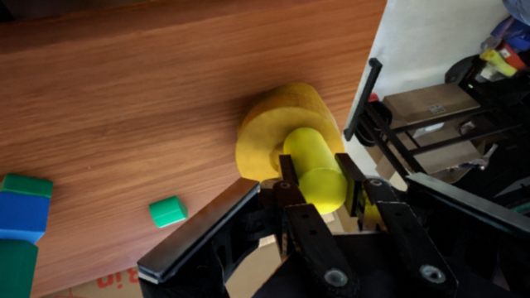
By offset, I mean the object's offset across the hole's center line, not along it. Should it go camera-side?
No.
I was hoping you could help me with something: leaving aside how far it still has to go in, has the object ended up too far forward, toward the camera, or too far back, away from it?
forward
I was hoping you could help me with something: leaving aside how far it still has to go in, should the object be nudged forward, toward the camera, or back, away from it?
back
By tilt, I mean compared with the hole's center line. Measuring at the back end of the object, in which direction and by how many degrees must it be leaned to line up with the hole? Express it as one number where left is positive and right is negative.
+5°
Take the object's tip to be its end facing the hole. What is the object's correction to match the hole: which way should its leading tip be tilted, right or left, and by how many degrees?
Right, 5 degrees
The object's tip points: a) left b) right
a
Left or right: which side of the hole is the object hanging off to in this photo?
right
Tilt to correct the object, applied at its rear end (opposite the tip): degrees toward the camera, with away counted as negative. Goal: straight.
-4°
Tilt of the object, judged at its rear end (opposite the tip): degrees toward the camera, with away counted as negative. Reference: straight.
4°
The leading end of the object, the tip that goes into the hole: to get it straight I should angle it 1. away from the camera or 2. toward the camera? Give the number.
2
